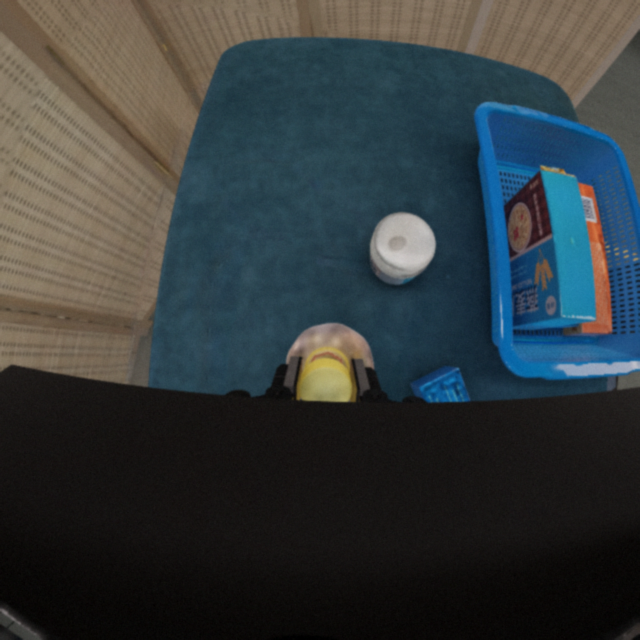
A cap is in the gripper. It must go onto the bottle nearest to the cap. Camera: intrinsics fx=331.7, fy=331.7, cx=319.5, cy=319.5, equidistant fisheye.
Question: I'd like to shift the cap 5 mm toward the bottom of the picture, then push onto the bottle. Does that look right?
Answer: No. That move goes the wrong way. Swing the cap's rear end 5° left and 21° toward the top of the picture, pivoting on its leading end. Move the cap 5 mm toward the top of the picture. Then slide it straight on.
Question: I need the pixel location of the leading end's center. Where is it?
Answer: (325, 380)
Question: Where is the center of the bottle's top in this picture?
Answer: (325, 370)
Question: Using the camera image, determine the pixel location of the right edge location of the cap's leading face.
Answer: (350, 379)
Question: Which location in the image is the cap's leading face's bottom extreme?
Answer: (325, 401)
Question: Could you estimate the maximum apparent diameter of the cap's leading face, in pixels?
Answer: 50 px
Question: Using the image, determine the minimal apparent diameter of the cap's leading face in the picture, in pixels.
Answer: 44 px
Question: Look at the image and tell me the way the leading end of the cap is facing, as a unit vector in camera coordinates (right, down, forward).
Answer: [0.00, -0.26, 0.96]
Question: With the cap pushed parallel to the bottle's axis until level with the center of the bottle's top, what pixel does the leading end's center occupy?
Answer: (326, 378)
